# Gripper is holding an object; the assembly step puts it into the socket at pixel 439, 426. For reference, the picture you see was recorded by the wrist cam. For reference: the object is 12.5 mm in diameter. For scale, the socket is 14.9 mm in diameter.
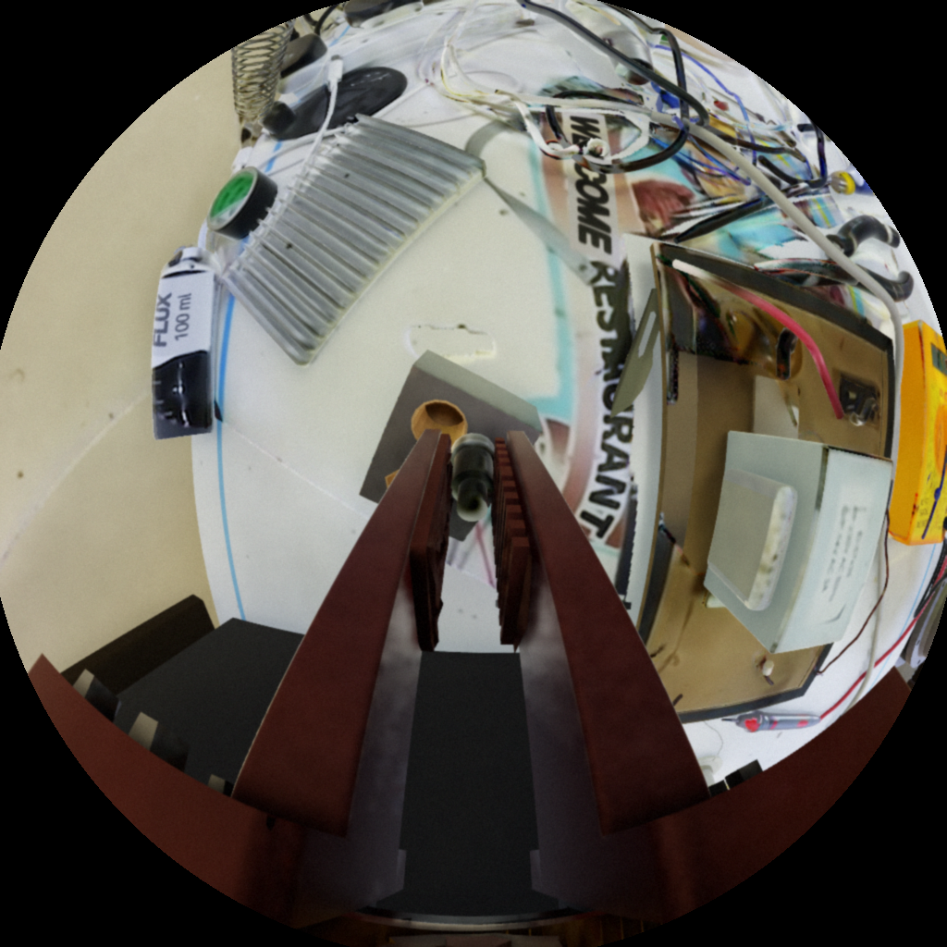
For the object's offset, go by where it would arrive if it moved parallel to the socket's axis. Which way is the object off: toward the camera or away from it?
Away from the camera, 3.7 mm.
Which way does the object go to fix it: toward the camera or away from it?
Toward the camera, 3.7 mm.
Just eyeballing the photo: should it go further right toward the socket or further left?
It should go further left.
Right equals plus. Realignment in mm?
-11.4 mm
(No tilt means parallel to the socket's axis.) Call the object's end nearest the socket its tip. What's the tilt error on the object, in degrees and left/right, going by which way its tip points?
3° left
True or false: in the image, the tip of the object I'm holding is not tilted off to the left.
False
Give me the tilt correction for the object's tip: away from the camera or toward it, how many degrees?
Toward the camera, 4°
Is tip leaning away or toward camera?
away
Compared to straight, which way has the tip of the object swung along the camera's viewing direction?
Away from the camera
